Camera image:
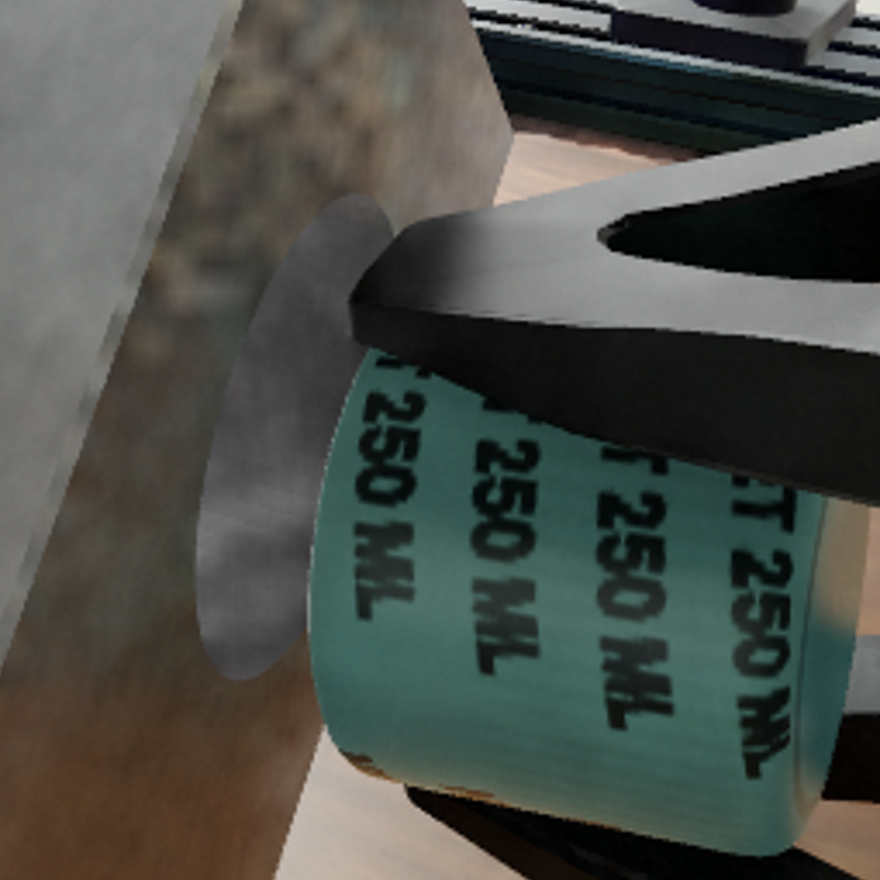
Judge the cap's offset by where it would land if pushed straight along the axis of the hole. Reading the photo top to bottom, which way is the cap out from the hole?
Toward the bottom
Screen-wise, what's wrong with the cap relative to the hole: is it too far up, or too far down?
It's too far down on the screen.
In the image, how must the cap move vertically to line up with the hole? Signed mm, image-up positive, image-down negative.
+4.1 mm
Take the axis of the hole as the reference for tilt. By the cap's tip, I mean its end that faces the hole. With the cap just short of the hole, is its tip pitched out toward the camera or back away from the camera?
Back away from the camera
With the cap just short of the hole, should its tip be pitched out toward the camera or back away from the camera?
Out toward the camera
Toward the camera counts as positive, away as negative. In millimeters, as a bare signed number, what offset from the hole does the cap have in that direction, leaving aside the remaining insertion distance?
-4.0
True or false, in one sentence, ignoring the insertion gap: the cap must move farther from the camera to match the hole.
False, it must not move farther from the camera.
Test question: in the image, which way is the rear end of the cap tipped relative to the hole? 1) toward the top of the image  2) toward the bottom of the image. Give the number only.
1
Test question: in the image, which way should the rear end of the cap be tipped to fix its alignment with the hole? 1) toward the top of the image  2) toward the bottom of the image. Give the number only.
2
